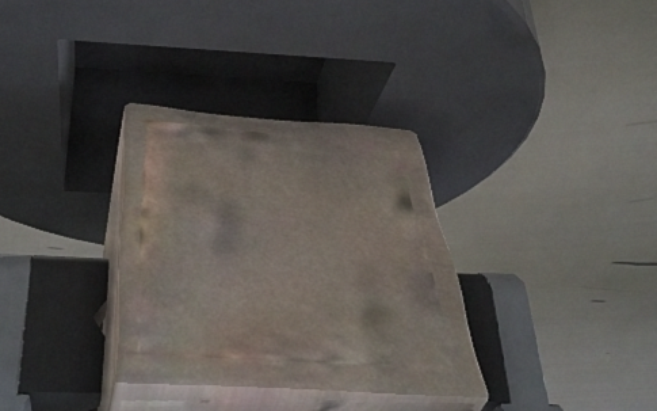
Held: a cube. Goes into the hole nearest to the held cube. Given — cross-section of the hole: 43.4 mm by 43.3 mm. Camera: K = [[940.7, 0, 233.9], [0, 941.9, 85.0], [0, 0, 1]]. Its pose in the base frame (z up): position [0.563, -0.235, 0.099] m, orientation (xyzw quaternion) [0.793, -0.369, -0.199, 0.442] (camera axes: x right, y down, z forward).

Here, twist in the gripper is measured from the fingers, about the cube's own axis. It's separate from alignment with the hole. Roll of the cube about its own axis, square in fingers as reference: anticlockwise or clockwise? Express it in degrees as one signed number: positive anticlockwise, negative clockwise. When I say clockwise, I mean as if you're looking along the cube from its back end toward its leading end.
-2

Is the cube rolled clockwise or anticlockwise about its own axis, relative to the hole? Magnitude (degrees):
Clockwise, 3 deg

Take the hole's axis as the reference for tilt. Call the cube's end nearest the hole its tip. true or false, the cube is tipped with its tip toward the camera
false

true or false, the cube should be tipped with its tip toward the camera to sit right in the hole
true

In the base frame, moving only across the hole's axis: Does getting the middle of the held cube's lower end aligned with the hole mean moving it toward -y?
No

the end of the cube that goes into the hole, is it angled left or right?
left

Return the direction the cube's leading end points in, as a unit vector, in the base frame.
[-0.23, -0.13, -0.97]

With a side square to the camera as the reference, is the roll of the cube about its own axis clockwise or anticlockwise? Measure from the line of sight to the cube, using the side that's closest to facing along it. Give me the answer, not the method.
Clockwise

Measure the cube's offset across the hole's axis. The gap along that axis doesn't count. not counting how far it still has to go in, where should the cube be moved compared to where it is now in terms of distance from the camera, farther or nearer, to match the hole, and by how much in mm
nearer, 6.7 mm

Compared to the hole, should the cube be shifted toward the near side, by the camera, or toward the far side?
Toward the near side, 6.7 mm.

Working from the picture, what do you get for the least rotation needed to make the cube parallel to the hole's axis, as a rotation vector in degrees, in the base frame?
[8, -13, 0]

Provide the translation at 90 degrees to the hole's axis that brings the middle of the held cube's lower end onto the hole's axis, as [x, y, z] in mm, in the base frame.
[1.8, 8.2, 0.0]
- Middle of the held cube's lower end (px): (246, 209)
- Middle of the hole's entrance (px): (211, 134)
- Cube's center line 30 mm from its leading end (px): (262, 399)
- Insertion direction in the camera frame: [-0.01, -0.85, 0.53]
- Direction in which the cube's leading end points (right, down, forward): [-0.06, -0.68, 0.73]
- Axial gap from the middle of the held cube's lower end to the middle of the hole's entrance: 9.0 mm
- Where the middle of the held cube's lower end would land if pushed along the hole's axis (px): (245, 155)
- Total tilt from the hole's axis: 15 deg
